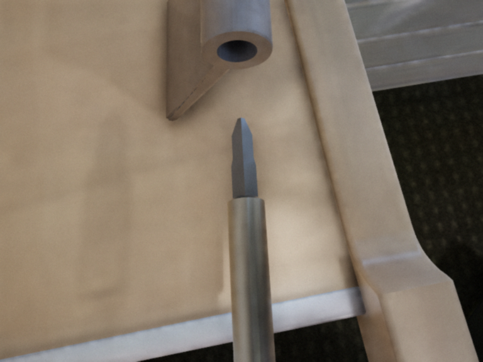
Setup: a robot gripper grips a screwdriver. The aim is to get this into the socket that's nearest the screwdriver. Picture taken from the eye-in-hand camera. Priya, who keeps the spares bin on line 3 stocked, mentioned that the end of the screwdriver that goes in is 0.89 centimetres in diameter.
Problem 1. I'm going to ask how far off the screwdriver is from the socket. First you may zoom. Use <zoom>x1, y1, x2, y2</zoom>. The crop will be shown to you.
<zoom>110, 0, 360, 250</zoom>
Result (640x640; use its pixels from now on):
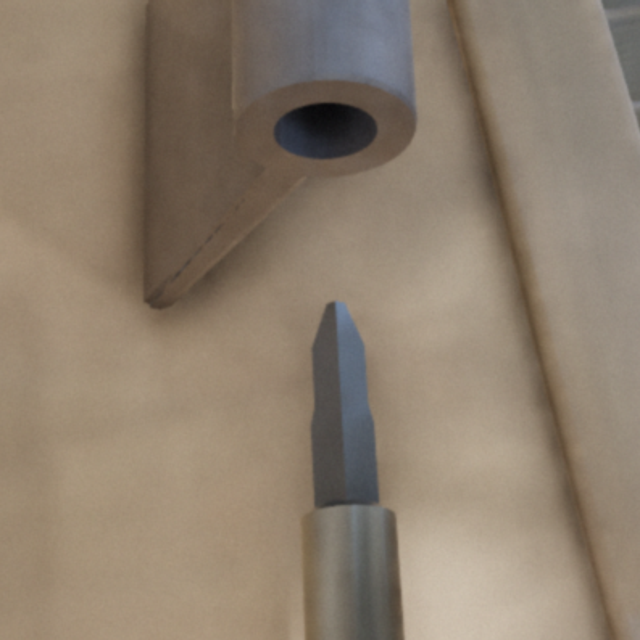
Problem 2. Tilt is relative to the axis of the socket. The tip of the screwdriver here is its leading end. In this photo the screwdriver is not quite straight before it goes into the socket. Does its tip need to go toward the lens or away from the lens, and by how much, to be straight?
Toward the lens, 1.6°
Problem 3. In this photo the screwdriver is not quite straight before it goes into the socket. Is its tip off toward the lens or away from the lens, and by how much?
Away from the lens, 1.6°
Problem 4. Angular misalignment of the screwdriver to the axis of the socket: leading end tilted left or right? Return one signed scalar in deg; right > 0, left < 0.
-0.8
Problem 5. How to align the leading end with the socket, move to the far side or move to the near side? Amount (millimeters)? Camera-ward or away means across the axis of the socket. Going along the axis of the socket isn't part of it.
near side, 7.8 mm
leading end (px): [335, 305]
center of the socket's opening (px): [325, 132]
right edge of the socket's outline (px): [377, 129]
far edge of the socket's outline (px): [326, 159]
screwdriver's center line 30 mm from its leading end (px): [352, 607]
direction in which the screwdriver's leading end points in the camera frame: [-0.05, -0.95, 0.32]
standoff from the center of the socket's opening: 14.4 mm
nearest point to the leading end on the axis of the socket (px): [330, 270]
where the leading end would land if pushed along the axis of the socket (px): [330, 173]
